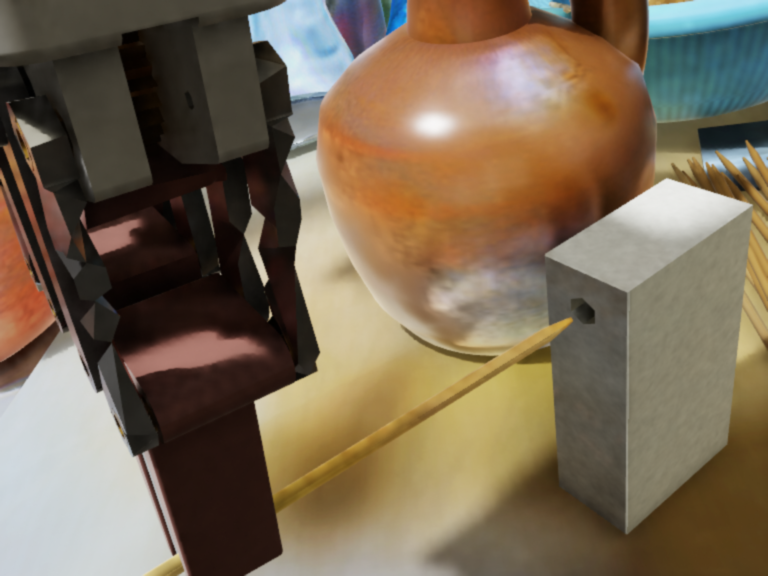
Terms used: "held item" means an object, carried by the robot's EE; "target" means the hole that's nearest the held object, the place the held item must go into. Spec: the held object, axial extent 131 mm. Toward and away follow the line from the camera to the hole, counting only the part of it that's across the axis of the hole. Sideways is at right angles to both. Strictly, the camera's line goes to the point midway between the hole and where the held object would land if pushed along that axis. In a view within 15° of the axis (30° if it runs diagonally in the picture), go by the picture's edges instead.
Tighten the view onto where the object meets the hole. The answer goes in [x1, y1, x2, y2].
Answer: [500, 280, 630, 410]
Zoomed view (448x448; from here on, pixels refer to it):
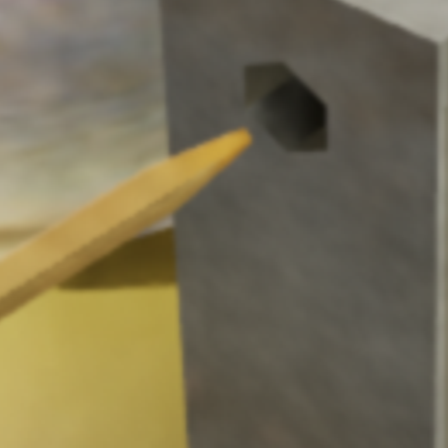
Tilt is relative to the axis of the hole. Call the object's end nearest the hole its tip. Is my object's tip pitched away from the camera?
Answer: No.
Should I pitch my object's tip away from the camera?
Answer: Yes.
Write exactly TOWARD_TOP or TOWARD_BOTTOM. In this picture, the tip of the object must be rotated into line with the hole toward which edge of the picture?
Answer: TOWARD_TOP
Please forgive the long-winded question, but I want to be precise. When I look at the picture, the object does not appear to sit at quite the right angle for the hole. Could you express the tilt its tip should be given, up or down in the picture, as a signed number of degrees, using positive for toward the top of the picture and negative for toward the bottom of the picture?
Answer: +2°
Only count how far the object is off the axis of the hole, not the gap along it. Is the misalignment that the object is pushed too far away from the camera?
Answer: No
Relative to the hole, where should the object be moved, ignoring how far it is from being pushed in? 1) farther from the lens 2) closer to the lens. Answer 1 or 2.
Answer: 1
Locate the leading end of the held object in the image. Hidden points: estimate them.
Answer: (245, 136)
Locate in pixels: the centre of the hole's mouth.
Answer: (285, 107)
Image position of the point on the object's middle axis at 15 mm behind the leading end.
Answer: (106, 222)
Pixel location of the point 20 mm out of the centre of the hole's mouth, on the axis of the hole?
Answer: (113, 225)
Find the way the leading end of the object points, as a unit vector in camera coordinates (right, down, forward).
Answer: [0.82, -0.44, 0.38]
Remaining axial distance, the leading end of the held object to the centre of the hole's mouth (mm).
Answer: 5.4 mm
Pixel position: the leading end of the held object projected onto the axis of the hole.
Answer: (240, 138)
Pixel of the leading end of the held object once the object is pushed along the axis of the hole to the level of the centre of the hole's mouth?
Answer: (290, 105)
